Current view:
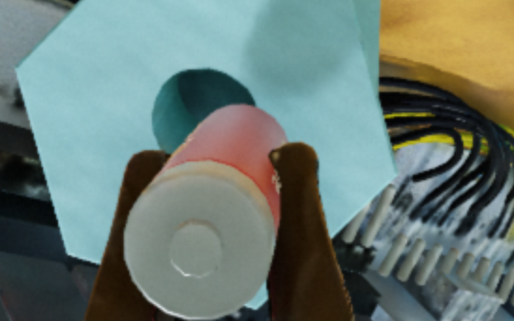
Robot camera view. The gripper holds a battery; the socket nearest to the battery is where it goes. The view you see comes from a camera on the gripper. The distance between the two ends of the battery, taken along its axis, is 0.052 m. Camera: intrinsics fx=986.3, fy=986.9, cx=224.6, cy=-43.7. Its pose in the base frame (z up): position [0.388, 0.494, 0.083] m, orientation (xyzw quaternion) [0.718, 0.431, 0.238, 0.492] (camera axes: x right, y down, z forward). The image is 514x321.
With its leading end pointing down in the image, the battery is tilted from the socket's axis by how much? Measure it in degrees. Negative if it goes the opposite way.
+5
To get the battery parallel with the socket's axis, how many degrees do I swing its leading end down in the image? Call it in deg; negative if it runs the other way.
-5
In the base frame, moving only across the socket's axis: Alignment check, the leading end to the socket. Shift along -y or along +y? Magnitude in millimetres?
4.7 mm -y
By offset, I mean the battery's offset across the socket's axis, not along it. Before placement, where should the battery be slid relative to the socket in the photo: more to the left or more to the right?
It should be slid more to the left.
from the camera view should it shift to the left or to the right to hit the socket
to the left
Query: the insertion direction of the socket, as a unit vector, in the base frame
[0.78, -0.42, -0.46]
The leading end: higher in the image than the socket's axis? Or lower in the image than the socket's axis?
lower
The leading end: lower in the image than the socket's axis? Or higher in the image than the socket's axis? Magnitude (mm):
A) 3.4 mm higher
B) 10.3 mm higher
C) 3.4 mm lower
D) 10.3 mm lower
C
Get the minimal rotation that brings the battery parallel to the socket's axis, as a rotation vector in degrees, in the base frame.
[2, 4, -1]
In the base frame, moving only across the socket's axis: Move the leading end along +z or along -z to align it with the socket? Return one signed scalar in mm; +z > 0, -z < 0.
-2.7
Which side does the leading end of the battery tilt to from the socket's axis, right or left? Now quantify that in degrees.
1° right
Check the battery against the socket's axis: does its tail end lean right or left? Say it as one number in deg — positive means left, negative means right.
+1
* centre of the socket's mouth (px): (203, 120)
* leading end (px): (241, 152)
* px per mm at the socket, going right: 6.6
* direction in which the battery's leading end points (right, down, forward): [0.10, 0.02, 0.99]
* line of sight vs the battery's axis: 11°
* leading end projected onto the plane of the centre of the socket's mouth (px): (243, 143)
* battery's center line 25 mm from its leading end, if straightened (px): (228, 206)
